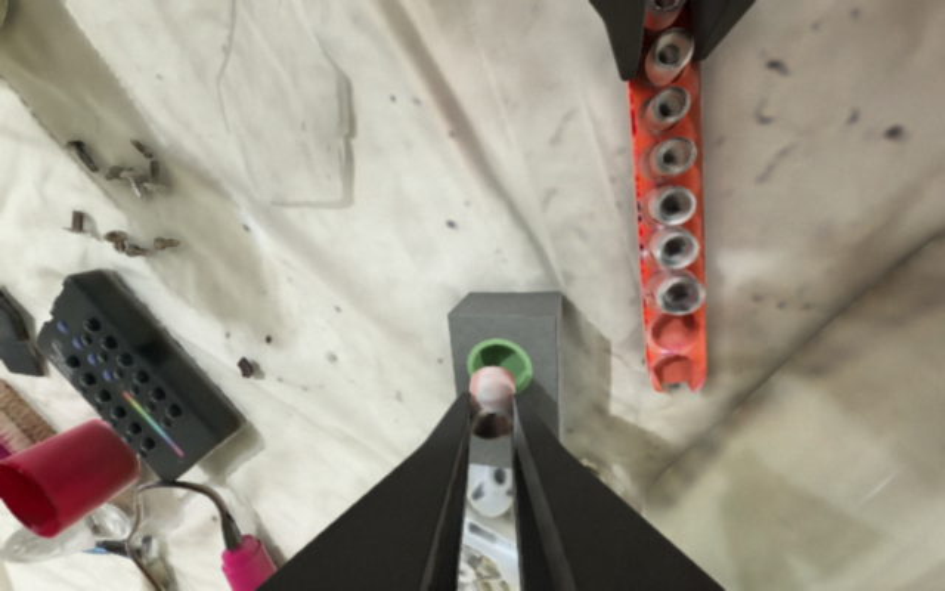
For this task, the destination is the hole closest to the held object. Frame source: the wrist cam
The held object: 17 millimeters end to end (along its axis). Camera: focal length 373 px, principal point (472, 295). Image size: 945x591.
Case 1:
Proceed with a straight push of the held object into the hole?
Not yet. Swing the held object's tail end 17° left and 10° to the near side, pivoting on its leading end. Then guide it straight in.
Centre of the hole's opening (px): (498, 368)
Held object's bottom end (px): (492, 382)
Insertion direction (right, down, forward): [0.27, -0.29, 0.92]
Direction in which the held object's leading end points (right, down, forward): [0.05, -0.54, 0.84]
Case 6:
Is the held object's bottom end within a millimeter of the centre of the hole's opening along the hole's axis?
No
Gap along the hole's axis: 10 mm
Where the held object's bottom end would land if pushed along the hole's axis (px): (499, 367)
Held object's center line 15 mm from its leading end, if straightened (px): (480, 409)
